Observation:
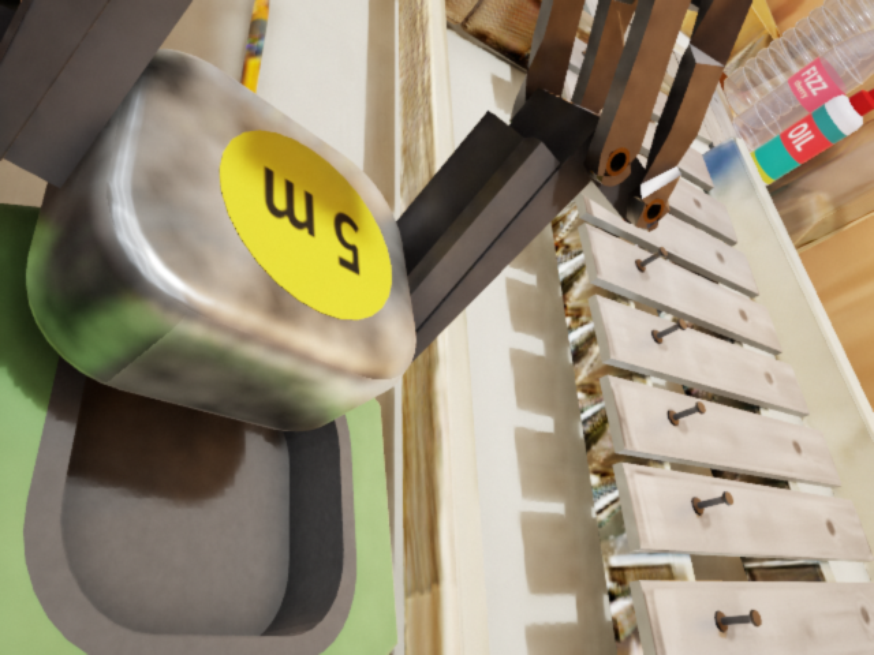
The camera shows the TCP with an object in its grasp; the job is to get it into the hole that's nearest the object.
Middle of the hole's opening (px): (237,466)
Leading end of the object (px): (207,288)
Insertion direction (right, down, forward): [-0.86, 0.35, 0.38]
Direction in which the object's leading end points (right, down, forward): [-0.75, 0.44, 0.49]
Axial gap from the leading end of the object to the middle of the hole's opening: 9.0 mm
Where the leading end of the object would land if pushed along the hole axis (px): (174,305)
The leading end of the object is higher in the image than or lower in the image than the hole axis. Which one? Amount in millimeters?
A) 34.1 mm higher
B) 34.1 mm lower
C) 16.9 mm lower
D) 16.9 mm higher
A
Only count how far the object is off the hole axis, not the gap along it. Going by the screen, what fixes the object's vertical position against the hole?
Bring it lower
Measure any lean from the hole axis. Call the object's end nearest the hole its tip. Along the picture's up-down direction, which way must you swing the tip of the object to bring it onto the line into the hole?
Upward
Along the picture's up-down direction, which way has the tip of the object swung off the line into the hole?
Downward
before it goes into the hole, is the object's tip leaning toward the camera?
no
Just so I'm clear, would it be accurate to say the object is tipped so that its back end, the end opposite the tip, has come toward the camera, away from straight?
Yes
